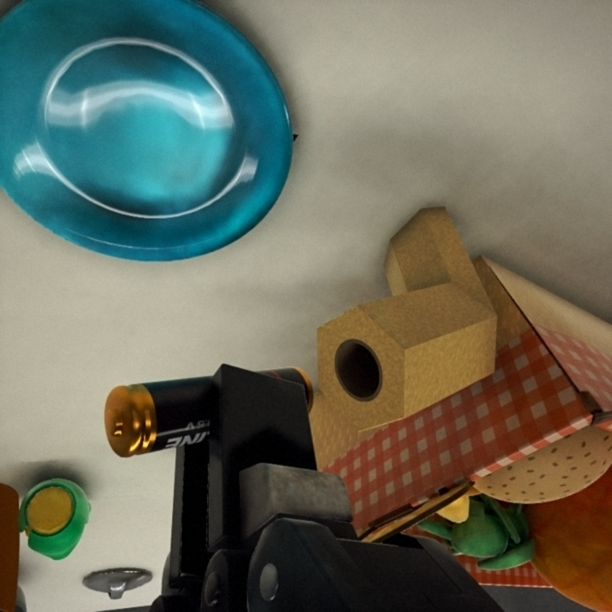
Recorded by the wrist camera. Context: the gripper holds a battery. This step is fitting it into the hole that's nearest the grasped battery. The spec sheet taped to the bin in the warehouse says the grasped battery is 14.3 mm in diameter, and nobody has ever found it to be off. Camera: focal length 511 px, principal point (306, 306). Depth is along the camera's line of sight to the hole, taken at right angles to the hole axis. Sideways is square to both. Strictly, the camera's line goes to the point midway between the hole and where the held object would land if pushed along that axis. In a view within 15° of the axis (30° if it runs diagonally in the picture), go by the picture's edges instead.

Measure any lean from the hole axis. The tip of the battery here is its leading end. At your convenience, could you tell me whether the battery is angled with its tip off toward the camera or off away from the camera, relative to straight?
Away
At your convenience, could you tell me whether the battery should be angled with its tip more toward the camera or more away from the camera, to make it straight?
Toward
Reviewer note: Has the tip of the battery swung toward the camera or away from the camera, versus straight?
The tip has swung 5° away from the camera.
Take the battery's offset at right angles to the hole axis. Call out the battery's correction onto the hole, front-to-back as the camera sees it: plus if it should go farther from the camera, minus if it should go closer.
+4 mm
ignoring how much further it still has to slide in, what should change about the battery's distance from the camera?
make it farther
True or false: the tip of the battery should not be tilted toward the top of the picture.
False
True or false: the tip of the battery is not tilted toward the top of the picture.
True
